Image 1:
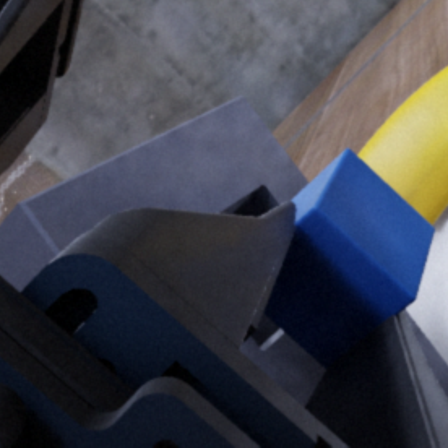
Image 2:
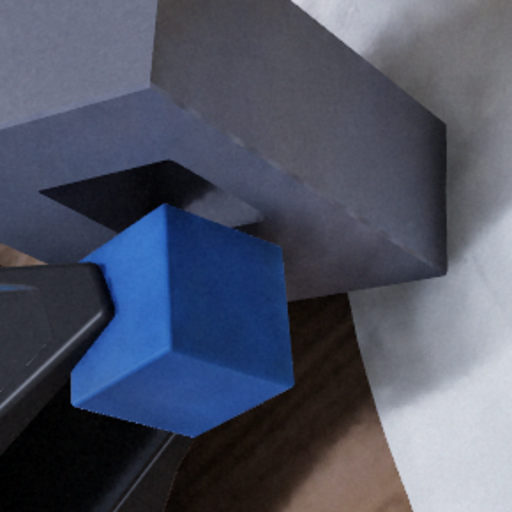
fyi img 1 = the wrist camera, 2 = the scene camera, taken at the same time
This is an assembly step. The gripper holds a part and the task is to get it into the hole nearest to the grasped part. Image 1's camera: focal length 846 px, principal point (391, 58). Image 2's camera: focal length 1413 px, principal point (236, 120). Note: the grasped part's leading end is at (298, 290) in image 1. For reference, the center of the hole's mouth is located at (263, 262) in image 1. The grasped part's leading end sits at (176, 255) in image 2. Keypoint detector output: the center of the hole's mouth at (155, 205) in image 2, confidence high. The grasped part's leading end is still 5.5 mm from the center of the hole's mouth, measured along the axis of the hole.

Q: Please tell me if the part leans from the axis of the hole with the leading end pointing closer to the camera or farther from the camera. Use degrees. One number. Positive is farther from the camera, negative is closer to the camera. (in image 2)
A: +9
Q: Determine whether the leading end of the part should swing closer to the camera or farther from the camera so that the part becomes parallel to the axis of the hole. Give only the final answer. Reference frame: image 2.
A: Closer
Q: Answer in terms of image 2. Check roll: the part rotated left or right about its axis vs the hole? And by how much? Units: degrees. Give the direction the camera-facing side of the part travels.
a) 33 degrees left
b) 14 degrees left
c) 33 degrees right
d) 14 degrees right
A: b
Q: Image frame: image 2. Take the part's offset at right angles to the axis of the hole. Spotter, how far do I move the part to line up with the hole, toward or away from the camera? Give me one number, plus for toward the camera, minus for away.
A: +8 mm
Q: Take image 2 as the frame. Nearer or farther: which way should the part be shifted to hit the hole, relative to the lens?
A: Nearer
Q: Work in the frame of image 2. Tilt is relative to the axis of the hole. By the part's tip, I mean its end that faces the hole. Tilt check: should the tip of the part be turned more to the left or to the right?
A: right
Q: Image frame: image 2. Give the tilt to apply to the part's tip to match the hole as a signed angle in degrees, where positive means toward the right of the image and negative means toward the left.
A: +6°
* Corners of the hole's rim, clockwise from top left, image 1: (179, 238), (263, 184), (338, 283), (262, 352)
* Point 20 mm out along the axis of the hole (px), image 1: (317, 218)
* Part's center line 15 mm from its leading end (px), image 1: (345, 248)
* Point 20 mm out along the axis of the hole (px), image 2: (145, 321)
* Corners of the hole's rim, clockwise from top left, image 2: (36, 191), (170, 158), (272, 218), (142, 245)
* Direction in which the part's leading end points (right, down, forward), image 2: [-0.06, -0.83, 0.56]
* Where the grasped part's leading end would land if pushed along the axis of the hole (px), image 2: (179, 225)
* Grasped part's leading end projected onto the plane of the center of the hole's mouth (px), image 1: (283, 301)
